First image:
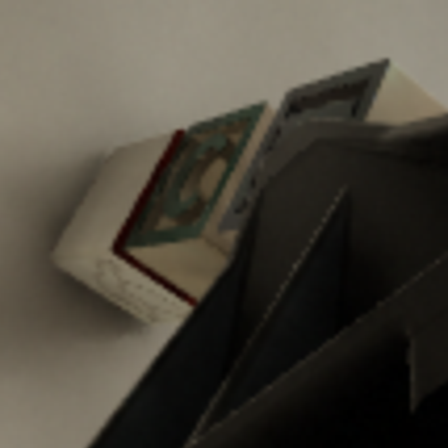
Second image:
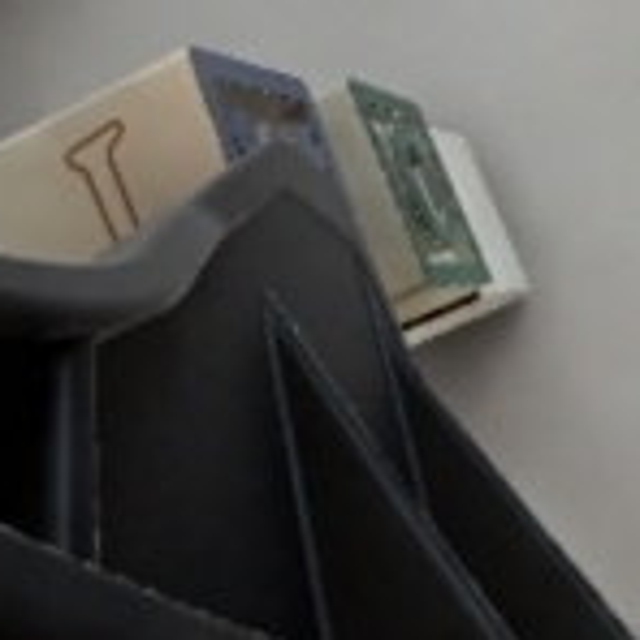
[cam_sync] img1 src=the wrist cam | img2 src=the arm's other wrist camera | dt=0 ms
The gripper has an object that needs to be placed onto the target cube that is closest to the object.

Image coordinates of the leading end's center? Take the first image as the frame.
[315, 204]
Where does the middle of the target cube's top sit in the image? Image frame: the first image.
[292, 209]
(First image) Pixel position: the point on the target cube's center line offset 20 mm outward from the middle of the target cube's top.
[358, 198]
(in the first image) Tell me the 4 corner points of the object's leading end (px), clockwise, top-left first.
[287, 89], [401, 180], [344, 325], [214, 232]
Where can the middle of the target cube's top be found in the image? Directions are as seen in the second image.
[285, 226]
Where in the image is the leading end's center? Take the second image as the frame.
[241, 240]
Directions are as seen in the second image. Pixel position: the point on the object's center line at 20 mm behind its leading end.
[155, 237]
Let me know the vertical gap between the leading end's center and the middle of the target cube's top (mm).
10.4
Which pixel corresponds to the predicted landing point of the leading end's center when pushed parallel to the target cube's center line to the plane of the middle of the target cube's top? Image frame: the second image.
[276, 242]
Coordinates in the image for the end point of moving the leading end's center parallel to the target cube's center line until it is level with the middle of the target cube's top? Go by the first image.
[282, 210]
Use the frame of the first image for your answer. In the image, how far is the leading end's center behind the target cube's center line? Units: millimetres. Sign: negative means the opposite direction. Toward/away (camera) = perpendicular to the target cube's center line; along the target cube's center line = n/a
-2.4
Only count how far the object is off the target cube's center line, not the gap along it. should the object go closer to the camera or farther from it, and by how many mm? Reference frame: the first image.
farther from the camera, 2.4 mm
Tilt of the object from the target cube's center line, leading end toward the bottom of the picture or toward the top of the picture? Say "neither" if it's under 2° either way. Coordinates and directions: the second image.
neither
